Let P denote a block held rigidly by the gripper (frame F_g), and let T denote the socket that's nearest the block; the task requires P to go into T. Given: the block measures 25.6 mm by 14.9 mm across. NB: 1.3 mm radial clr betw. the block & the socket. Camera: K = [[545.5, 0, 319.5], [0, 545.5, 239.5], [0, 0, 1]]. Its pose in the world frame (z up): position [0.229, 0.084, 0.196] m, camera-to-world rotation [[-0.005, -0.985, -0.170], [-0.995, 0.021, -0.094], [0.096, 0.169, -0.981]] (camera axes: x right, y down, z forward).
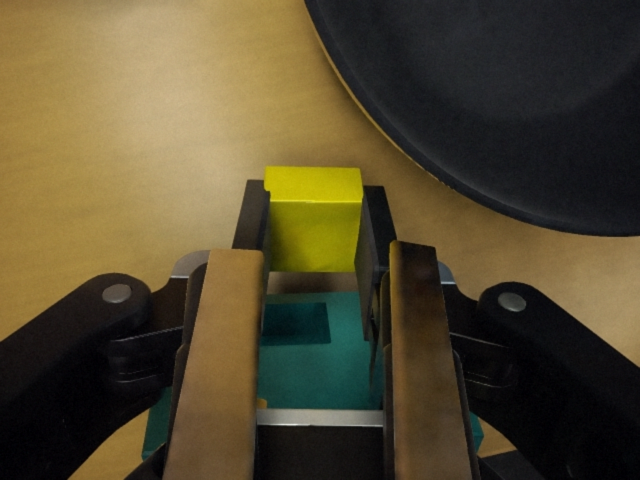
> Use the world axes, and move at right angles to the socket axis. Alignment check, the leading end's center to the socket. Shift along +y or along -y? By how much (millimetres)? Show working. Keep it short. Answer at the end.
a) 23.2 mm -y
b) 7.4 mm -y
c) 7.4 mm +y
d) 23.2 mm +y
Move right ≈ -7.2 mm, along [-0.03, -1.00, 0.06]
Move to the far side ≈ -3.0 mm, along [0.49, -0.07, -0.87]
y: -7.2 × -1.0 + -3.0 × -0.07 = 7.4 mm
Final answer: c

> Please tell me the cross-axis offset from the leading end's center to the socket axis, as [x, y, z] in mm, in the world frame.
[-1.2, 7.4, 2.2]

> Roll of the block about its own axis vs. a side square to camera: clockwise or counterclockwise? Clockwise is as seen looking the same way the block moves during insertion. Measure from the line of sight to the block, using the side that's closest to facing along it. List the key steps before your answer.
Across its leading end, its midline runs from [265, 253] to [353, 254]
Square to the camera, that would run from [265, 251] to [353, 256]
So it's rolled about 3° counterclockwise
Final answer: counterclockwise

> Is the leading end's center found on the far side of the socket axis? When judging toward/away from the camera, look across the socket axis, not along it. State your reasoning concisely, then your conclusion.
Leading end at [309, 254], socket at [284, 323]
Gap along the axis ≈ 26.7 mm
Pushed straight in, it lands at [307, 317]
Its miss has a component of 6.9 px to the far side
Scale that way ≈ 2.33 px/mm
Offset = 6.9 / 2.33 = 3.0 mm
Final answer: yes

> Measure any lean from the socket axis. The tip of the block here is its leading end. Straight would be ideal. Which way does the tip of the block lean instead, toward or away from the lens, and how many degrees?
Away from the lens, 4°

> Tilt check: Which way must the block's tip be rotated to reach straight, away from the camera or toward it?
The tip must be rotated 4° toward the camera.

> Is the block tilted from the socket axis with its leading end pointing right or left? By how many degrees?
0°

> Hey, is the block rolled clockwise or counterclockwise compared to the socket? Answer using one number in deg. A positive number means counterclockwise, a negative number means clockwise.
-3

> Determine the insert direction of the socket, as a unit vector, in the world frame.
[-0.87, 0.00, -0.49]
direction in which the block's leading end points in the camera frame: [-0.05, 0.72, 0.69]
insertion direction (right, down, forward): [-0.04, 0.78, 0.63]
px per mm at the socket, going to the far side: 2.4
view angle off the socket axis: 42°
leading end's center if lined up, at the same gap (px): [284, 260]
